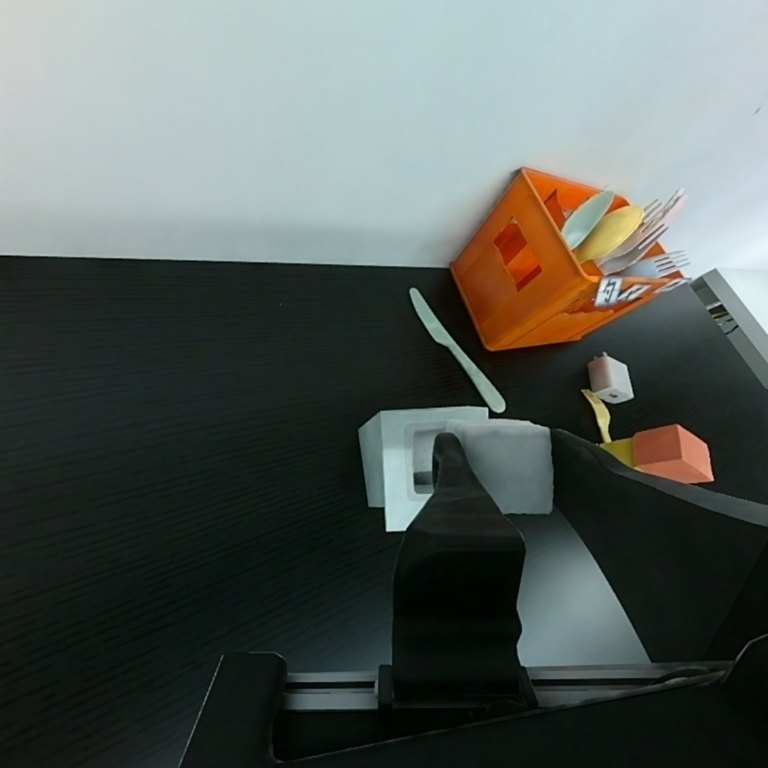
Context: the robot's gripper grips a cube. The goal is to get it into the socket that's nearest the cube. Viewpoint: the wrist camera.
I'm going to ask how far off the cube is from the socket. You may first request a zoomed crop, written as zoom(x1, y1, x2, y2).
zoom(380, 360, 560, 540)
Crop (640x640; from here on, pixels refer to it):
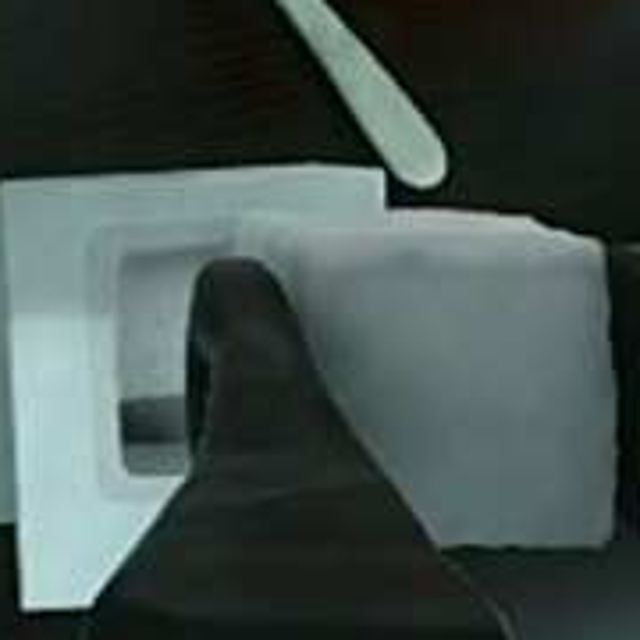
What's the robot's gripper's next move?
Twist the cube 3° counterclockwise, as seen from its tail end. Move the cube 10.0 mm left and 8.9 mm toward the bottom of the picture. Then guide it straight in.
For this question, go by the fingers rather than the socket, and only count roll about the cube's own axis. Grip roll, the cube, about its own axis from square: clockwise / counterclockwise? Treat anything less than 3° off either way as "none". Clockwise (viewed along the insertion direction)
none
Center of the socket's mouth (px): (230, 357)
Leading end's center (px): (359, 337)
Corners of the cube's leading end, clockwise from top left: (228, 208), (488, 210), (494, 470), (230, 466)
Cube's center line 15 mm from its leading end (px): (404, 362)
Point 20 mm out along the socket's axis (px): (263, 389)
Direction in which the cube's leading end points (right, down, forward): [0.01, 0.07, 1.00]
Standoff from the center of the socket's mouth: 29.5 mm
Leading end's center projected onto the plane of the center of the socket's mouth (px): (293, 300)
